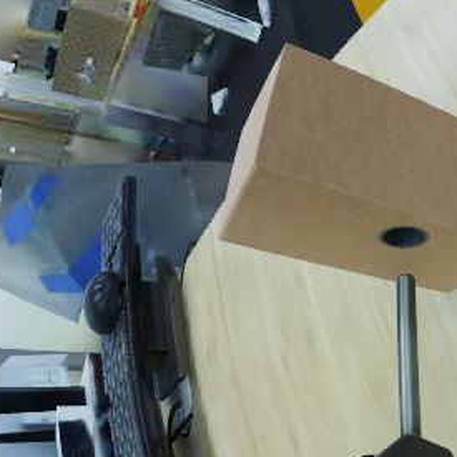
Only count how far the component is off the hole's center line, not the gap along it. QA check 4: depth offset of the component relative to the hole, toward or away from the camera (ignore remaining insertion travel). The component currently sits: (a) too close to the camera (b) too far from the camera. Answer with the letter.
a
